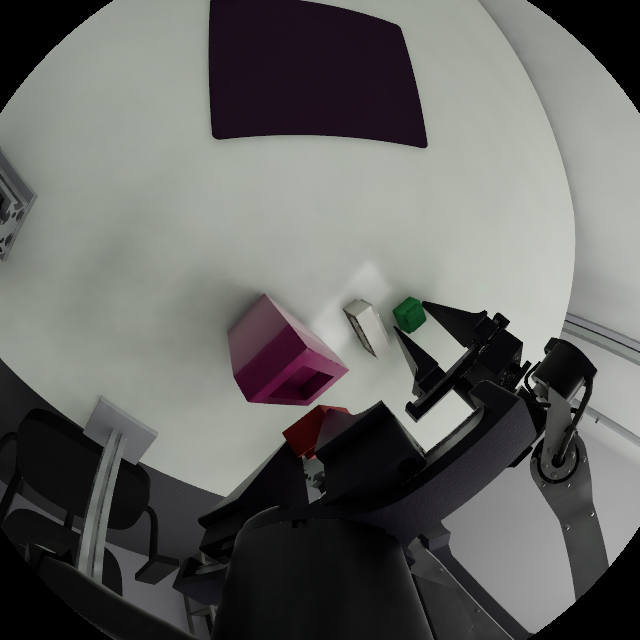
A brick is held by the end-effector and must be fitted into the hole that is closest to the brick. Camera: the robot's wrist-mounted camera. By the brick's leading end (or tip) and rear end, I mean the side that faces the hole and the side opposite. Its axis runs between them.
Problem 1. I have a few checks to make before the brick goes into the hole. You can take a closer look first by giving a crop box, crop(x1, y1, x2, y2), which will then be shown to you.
crop(190, 280, 370, 460)
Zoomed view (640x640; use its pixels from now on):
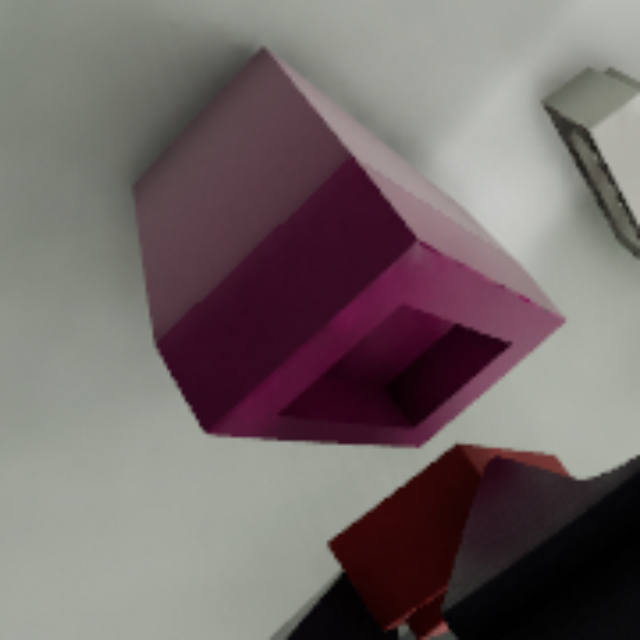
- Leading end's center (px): (455, 495)
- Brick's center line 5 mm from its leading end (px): (468, 514)
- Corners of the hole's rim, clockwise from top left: (275, 415), (401, 303), (512, 343), (414, 429)
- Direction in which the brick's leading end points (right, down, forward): [-0.55, -0.67, 0.49]
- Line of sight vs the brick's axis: 78°

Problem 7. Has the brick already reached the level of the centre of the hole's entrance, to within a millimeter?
No
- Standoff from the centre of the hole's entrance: 27.8 mm
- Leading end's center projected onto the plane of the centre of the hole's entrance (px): (380, 392)

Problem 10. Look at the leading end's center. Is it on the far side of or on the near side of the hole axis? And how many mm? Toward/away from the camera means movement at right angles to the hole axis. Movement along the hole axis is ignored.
Unclear from this view: somewhere between 11.0 mm to the near side and 0.0 mm. I'd look again from closer, or from another side.

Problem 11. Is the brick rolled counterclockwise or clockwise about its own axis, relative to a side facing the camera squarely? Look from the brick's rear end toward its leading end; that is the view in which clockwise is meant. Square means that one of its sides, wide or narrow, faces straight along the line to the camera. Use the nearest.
Counterclockwise

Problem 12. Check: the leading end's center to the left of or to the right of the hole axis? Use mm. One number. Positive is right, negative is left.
-7.1

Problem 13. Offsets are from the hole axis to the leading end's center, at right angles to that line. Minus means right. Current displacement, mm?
7.1 mm

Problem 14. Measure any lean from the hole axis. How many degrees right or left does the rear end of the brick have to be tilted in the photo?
2° right.

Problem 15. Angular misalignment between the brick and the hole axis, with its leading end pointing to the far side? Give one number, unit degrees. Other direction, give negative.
1
